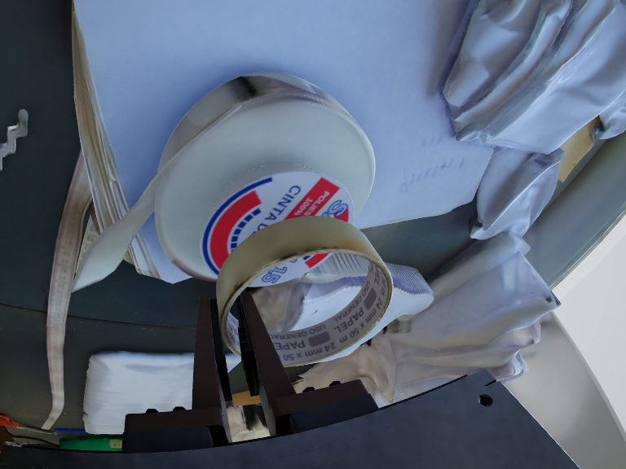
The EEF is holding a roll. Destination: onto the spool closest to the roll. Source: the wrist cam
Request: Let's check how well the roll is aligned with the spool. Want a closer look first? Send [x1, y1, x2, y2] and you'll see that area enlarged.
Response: [120, 150, 380, 410]
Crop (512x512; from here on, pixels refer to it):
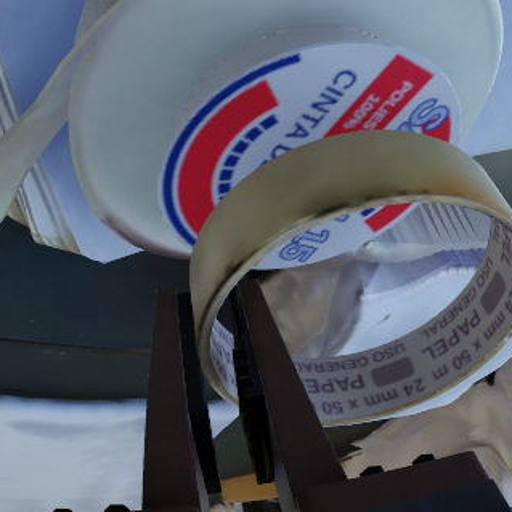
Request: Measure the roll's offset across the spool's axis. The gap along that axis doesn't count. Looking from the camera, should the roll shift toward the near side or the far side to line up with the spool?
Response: Near side
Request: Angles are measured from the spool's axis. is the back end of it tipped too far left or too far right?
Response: left
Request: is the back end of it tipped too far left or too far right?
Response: left
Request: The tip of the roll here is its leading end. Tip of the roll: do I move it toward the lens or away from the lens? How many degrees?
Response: Toward the lens, 13°
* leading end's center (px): (352, 265)
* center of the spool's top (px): (318, 175)
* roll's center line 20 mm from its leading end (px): (375, 325)
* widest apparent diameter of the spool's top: 321 px
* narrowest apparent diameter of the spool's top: 207 px
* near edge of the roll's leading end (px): (300, 143)
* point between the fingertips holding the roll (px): (213, 333)
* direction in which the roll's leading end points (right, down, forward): [-0.29, -0.58, 0.76]
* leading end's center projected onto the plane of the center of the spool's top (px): (325, 203)
